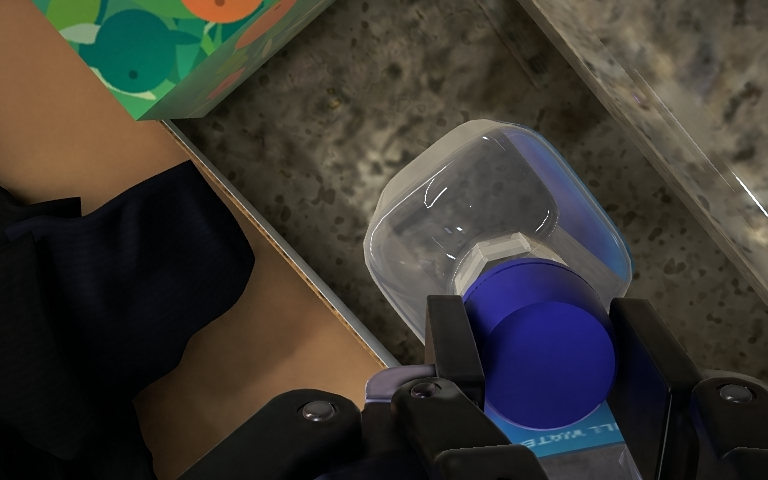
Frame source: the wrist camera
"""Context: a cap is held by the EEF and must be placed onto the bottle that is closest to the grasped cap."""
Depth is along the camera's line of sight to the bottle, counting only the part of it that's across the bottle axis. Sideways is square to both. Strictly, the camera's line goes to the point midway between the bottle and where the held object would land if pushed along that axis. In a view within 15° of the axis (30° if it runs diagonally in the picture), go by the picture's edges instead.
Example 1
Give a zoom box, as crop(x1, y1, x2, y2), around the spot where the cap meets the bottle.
crop(410, 150, 690, 430)
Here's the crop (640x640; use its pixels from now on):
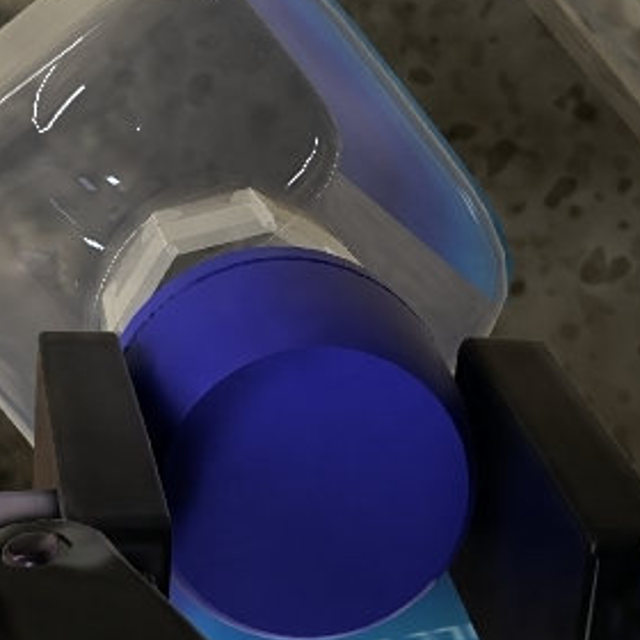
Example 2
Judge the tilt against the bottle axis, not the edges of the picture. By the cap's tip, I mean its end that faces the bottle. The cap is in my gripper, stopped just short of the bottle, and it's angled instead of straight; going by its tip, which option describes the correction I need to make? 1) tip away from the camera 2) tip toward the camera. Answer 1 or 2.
1
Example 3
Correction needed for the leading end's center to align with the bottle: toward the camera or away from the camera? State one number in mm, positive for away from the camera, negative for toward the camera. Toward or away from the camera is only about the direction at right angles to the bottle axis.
-4.5
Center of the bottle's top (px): (251, 354)
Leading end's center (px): (269, 410)
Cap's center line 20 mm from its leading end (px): (310, 488)
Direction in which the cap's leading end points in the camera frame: [0.00, -0.22, 0.98]
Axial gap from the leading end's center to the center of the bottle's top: 3.5 mm
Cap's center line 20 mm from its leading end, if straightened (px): (301, 474)
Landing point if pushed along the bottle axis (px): (264, 400)
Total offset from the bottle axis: 4.6 mm
